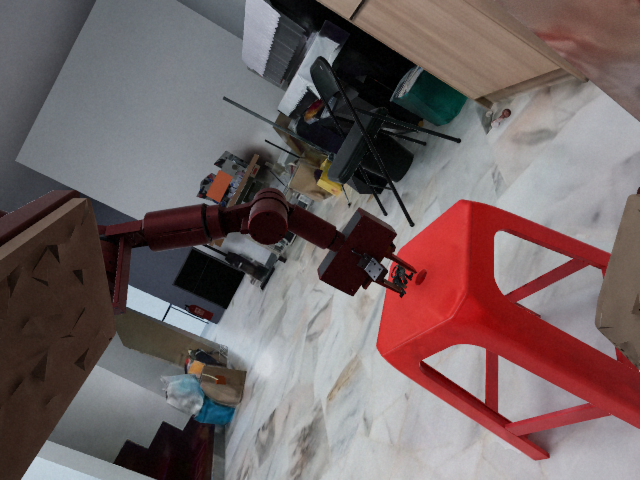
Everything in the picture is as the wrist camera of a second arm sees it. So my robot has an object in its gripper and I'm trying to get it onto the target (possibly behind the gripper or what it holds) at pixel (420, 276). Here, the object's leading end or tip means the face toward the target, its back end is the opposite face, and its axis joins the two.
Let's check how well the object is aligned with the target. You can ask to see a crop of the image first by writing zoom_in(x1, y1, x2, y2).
zoom_in(210, 120, 570, 480)
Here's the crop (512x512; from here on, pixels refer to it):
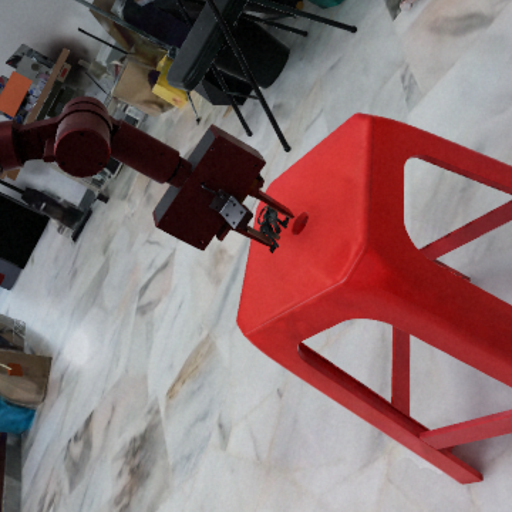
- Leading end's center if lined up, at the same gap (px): (277, 211)
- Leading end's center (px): (275, 224)
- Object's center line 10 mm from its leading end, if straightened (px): (269, 221)
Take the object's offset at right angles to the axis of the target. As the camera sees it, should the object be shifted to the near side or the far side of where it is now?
the far side
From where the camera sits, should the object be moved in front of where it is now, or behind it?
behind
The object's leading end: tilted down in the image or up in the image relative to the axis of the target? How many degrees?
2° down
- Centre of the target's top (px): (299, 223)
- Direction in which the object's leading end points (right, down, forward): [0.84, 0.47, 0.27]
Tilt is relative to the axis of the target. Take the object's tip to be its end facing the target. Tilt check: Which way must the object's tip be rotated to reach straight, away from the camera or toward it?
The tip must be rotated 3° toward the camera.
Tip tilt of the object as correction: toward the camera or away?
As correction, the tip should be tilted 3° toward the camera.
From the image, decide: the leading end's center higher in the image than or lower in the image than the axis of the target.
Lower
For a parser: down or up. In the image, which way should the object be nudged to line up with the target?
up
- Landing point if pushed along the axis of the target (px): (298, 236)
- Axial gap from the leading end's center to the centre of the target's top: 37.6 mm
